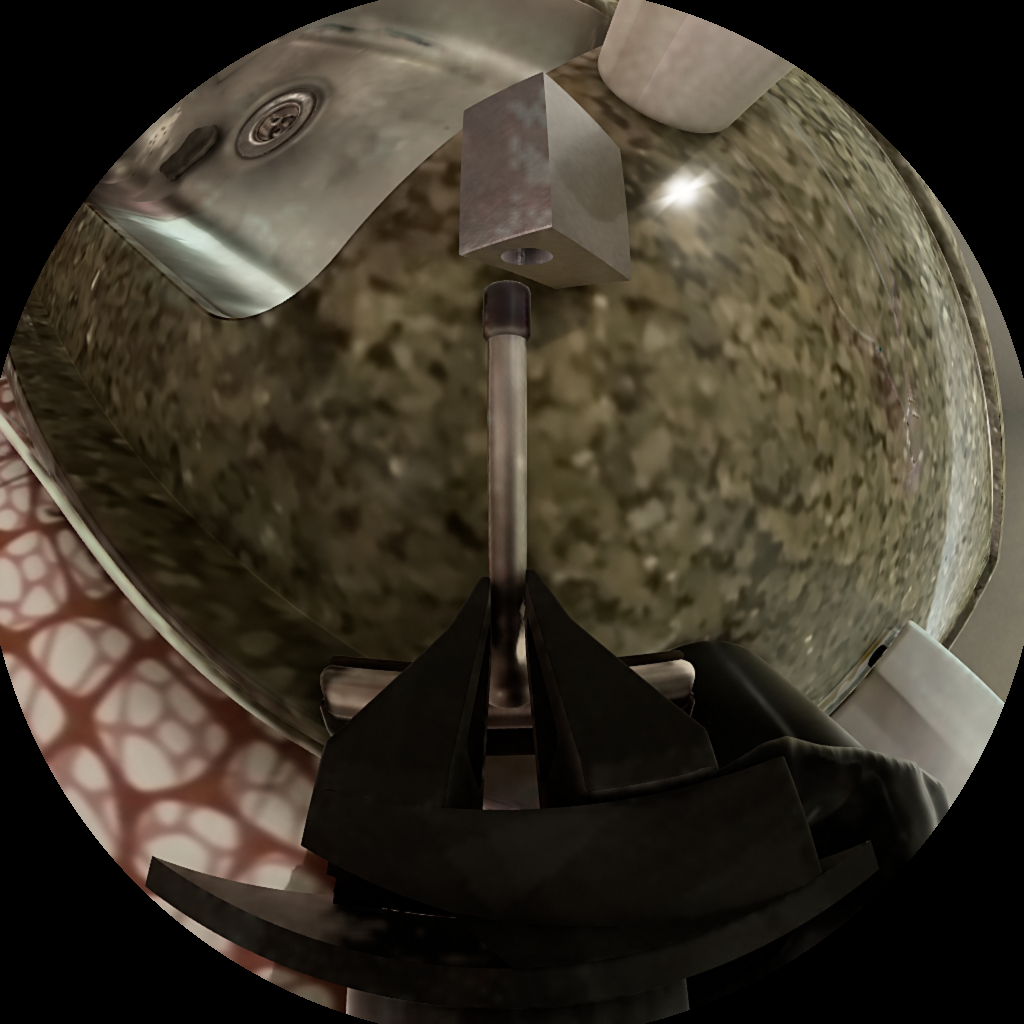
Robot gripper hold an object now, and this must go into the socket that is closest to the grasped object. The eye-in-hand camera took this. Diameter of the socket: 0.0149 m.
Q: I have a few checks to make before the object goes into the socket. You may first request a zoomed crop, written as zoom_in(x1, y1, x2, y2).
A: zoom_in(370, 210, 600, 440)
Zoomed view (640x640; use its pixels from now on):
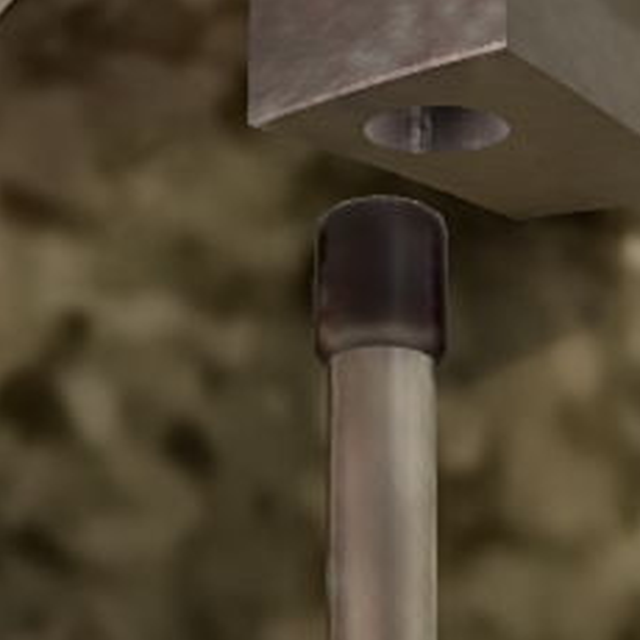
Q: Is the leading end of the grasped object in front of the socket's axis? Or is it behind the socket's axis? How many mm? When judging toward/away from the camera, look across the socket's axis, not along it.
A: Behind, 5.3 mm
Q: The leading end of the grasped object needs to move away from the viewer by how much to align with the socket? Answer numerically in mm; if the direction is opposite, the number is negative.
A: -5.3
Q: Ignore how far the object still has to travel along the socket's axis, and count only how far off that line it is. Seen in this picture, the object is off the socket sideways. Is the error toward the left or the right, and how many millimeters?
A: Toward the left, 6.0 mm
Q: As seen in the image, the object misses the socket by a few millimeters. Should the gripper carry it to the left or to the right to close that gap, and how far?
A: To the right, 6.0 mm
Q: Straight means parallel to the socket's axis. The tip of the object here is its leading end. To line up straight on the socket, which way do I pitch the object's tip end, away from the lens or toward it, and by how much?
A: Toward the lens, 12°
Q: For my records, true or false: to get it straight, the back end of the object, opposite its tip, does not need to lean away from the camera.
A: False
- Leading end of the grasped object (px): [380, 221]
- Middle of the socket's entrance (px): [436, 130]
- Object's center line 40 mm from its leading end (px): [381, 576]
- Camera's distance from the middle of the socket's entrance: 11.3 cm
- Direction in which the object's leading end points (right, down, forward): [0.00, -0.99, -0.13]
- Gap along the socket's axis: 9.0 mm
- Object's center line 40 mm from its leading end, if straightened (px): [384, 578]
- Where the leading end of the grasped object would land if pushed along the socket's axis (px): [380, 147]
